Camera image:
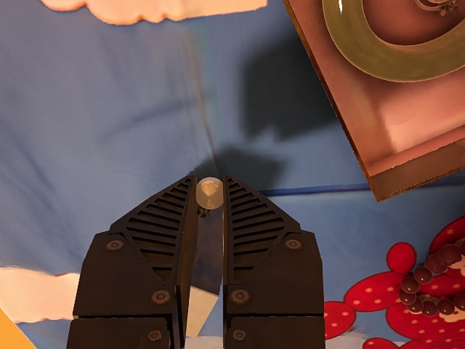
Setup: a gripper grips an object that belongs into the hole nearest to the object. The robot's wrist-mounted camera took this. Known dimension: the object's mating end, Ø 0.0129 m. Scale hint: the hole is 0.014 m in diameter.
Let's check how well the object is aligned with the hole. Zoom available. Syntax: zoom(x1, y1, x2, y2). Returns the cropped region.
zoom(140, 140, 270, 270)
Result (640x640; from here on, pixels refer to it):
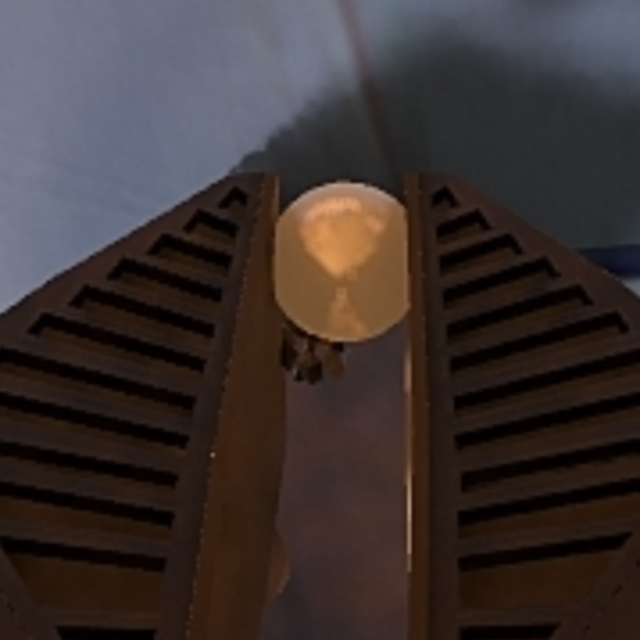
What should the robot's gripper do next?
Swing the object's rear end 4.8° to the far side, pivoting on its leading end. Move the object 4 mm to the near side. Then guide it straight in.
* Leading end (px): (297, 379)
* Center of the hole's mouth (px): (218, 551)
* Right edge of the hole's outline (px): (287, 581)
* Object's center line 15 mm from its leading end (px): (346, 261)
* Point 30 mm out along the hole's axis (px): (320, 316)
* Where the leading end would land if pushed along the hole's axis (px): (234, 524)
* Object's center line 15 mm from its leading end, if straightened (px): (351, 254)
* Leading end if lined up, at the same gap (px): (282, 404)
